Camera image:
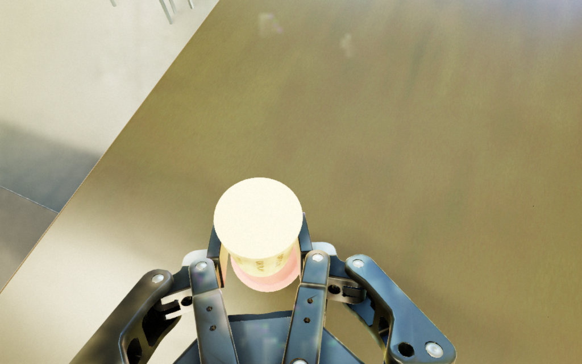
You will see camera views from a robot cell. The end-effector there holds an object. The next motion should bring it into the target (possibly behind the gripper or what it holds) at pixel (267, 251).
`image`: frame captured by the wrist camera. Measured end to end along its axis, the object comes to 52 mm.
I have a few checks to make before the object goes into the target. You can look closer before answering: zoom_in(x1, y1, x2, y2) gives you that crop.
zoom_in(220, 190, 360, 330)
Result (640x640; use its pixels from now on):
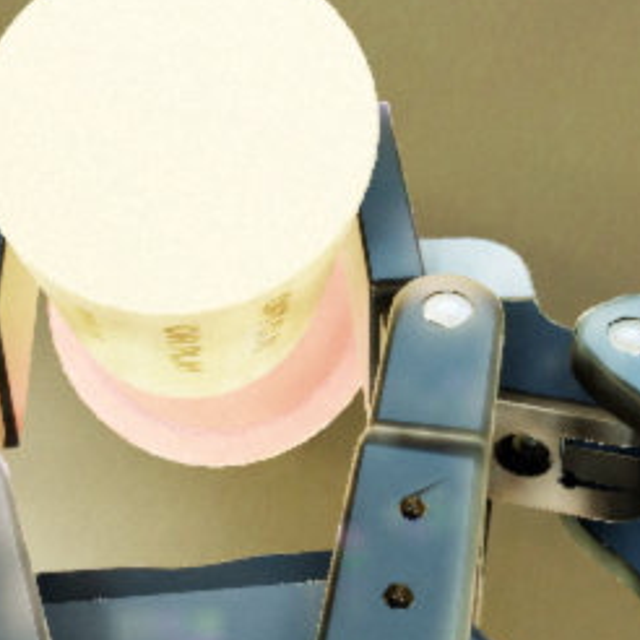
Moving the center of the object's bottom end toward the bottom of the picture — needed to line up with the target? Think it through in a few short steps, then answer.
Bottom at [192, 267], target at [217, 283]
Gap along the axis ≈ 23.0 mm
Pushed straight in, it lands at [208, 297]
Its miss has a component of 14.7 px toward the bottom of the picture
Scale that way ≈ 6.36 px/mm
Offset = 14.7 / 6.36 = 2.3 mm
Answer: No
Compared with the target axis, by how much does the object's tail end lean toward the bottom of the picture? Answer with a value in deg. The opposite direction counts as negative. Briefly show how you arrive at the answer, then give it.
Bottom at [192, 267]
50 mm back along its center line: [177, 123]
If it were straight, that would be at [144, 175]
The difference has a component of 52.9 px toward the top of the picture
At about 8.53 px/mm, that's 52.9 / 8.53 = 6.2 mm
Its tail end leans asin(6.2 / 50) = 7° that way, so its bottom points toward the bottom of the picture
Answer: -7
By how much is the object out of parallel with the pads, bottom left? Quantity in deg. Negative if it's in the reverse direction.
0
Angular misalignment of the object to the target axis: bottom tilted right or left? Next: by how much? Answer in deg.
4 degrees left
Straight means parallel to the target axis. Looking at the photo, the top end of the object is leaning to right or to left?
right
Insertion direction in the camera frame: [0.03, 0.40, 0.92]
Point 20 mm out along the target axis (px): [204, 255]
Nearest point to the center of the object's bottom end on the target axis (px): [202, 251]
